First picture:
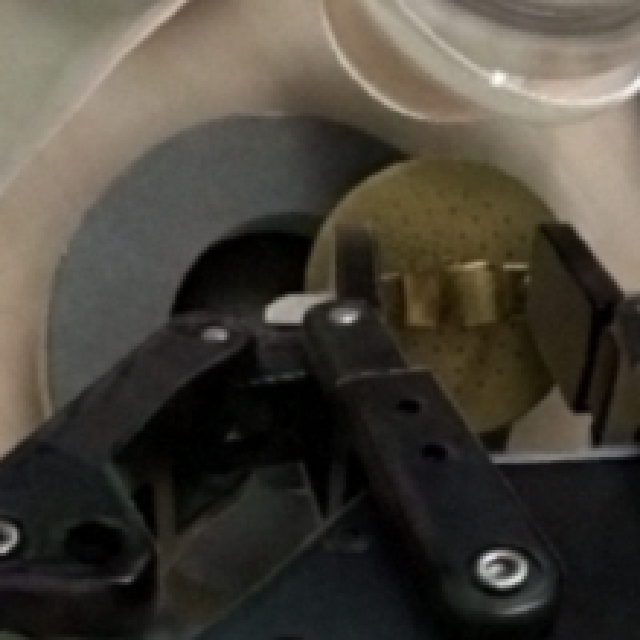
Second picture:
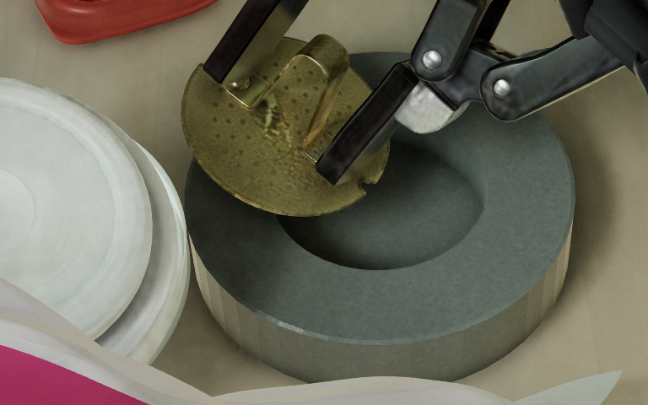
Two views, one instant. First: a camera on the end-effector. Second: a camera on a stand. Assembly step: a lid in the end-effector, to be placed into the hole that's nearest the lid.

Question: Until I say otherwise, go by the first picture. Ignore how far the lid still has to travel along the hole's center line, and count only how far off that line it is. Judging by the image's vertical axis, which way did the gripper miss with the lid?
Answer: Up

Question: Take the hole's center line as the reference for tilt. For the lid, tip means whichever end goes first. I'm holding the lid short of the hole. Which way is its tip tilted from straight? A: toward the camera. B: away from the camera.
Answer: B

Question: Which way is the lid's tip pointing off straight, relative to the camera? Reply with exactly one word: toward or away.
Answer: away

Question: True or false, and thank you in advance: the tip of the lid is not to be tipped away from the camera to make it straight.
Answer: True

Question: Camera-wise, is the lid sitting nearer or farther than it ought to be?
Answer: farther
